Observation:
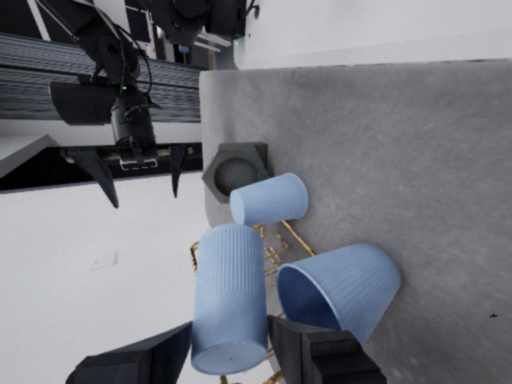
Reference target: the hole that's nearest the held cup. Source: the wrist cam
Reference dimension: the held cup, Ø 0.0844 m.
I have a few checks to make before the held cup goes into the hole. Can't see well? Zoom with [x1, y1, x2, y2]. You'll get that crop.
[60, 94, 350, 384]
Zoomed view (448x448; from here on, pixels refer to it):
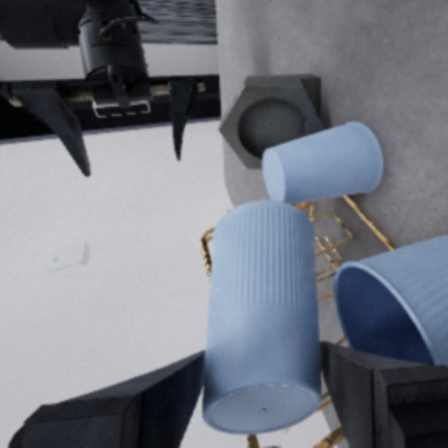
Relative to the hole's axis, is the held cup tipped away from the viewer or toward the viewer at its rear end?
toward
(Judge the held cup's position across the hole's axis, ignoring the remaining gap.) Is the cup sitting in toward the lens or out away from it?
out
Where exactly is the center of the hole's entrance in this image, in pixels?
(272, 131)
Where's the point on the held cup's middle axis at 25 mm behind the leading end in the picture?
(264, 264)
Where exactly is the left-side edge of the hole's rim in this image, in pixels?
(237, 131)
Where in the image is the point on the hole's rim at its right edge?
(307, 131)
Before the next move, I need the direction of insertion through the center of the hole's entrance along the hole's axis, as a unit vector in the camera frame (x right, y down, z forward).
[-0.11, -0.50, 0.86]
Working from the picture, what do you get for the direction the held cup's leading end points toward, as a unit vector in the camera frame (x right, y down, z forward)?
[-0.12, -0.46, 0.88]
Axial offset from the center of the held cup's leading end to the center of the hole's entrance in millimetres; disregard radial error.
Unclear at this size: probably 127 to 160 mm. A closer look would help.
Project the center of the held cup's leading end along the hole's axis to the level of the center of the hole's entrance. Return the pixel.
(266, 155)
